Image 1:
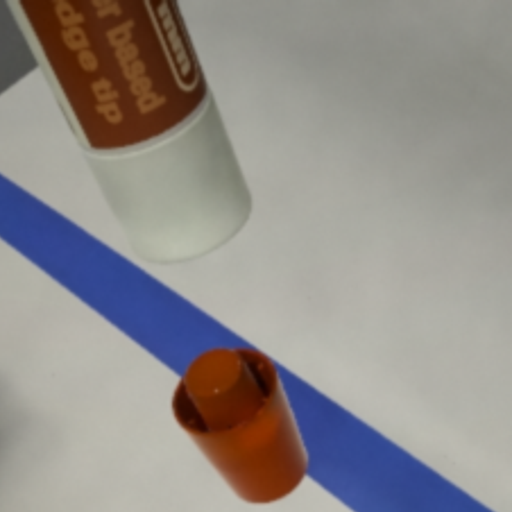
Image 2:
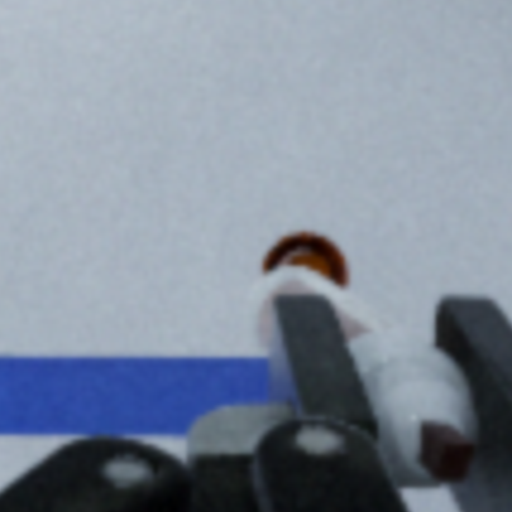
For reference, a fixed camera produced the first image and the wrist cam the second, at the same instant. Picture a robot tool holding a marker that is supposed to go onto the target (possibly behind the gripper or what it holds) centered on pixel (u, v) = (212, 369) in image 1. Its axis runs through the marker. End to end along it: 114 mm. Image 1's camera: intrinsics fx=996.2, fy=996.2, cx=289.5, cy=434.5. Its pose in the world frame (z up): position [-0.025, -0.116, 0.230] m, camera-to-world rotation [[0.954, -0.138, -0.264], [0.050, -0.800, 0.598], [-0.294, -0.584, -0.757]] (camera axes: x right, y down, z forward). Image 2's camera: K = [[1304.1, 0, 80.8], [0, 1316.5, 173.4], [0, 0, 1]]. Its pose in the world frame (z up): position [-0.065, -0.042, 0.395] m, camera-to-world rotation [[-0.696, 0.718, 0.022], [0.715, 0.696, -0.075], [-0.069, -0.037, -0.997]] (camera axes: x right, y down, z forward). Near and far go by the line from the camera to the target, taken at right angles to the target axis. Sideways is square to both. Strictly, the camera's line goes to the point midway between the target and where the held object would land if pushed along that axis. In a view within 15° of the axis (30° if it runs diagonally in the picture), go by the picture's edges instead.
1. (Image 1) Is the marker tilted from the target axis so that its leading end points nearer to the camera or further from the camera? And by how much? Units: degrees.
4° nearer

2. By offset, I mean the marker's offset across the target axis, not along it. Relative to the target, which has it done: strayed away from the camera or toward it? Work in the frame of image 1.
toward

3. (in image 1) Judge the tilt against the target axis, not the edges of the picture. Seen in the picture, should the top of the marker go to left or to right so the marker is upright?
left

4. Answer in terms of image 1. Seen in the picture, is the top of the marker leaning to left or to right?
right
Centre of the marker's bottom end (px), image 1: (190, 221)
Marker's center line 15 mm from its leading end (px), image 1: (147, 123)
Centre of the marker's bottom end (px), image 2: (292, 313)
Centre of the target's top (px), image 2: (308, 276)
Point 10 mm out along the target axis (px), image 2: (313, 278)
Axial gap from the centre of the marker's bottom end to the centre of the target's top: 29.5 mm
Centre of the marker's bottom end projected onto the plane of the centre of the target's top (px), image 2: (279, 303)
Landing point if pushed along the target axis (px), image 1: (260, 363)
